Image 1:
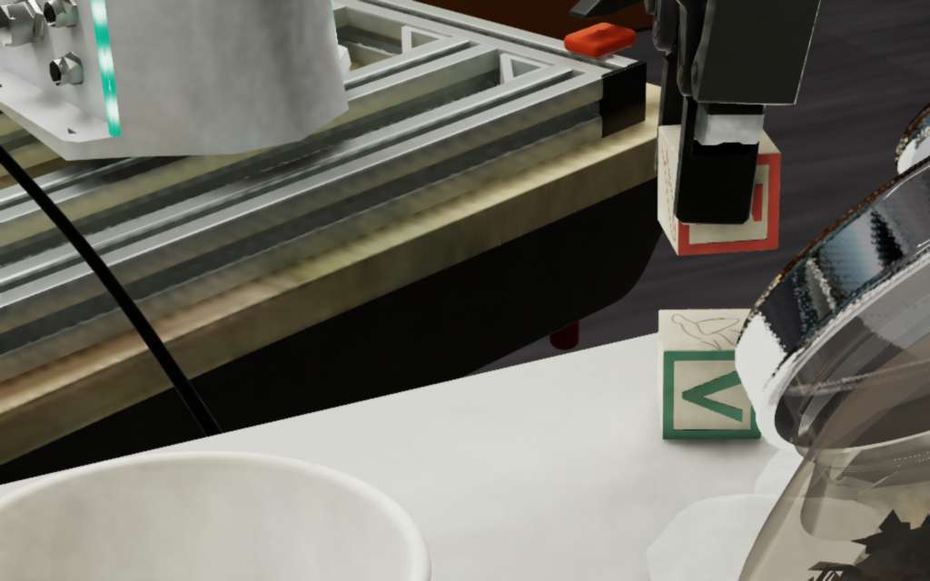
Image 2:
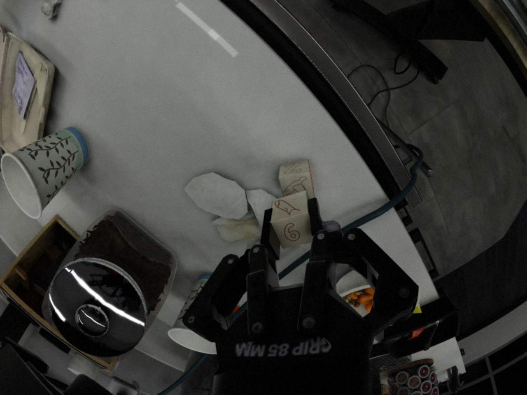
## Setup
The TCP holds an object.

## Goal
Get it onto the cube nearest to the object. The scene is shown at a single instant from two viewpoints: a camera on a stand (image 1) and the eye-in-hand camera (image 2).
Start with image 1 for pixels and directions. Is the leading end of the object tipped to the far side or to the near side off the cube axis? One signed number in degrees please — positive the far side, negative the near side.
-1
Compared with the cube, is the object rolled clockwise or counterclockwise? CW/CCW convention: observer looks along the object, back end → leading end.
counterclockwise
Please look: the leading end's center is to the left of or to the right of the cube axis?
right
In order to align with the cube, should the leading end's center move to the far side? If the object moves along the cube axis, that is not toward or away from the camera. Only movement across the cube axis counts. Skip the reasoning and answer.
yes
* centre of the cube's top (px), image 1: (710, 329)
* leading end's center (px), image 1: (716, 234)
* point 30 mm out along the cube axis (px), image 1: (711, 236)
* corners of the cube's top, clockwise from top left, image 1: (657, 308), (755, 307), (764, 350), (662, 350)
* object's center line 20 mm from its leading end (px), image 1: (717, 170)
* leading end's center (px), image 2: (295, 208)
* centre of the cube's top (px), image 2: (296, 188)
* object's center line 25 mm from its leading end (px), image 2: (294, 228)
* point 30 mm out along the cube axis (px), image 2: (296, 206)
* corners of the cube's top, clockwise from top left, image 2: (277, 177), (310, 171), (315, 198), (284, 203)
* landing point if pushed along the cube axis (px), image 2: (295, 189)
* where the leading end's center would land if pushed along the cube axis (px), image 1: (714, 331)
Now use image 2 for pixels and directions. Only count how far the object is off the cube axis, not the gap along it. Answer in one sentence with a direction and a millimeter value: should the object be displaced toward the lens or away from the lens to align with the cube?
It should be displaced 1.6 mm toward the lens.
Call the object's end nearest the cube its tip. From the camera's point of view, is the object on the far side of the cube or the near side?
The far side
